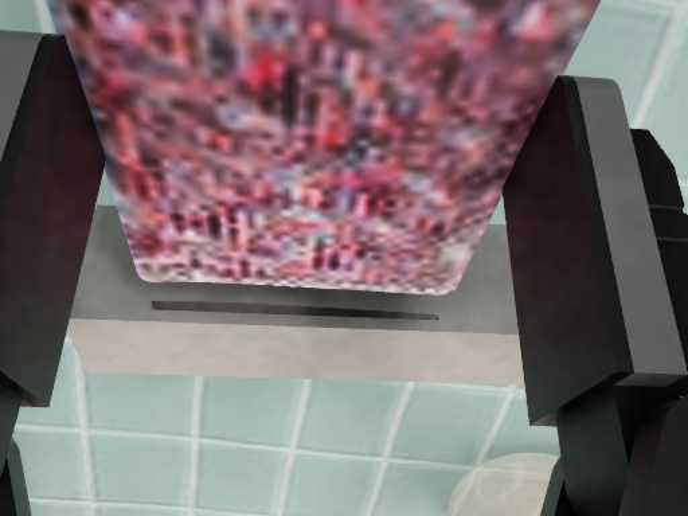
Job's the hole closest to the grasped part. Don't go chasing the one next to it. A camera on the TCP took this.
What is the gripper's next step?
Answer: Tilt the grasped part's rear end 5° away from the viewer, pivoting on its leading end. Move the grasped part 3 mm away from the viewer. Then guide it straight in.
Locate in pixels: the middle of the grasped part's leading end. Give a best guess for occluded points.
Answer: [299, 286]
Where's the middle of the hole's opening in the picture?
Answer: [296, 309]
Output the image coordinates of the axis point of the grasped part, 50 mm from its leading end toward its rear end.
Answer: [314, 72]
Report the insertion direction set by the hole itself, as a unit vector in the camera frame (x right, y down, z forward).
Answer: [-0.09, 0.61, 0.78]
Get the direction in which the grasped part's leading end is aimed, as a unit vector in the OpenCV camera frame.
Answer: [-0.09, 0.54, 0.84]
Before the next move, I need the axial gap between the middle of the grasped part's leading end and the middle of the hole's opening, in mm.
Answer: 12 mm
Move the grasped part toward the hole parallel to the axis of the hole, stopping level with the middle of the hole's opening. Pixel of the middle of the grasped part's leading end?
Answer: [297, 321]
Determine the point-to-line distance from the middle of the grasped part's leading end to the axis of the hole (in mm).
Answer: 3 mm
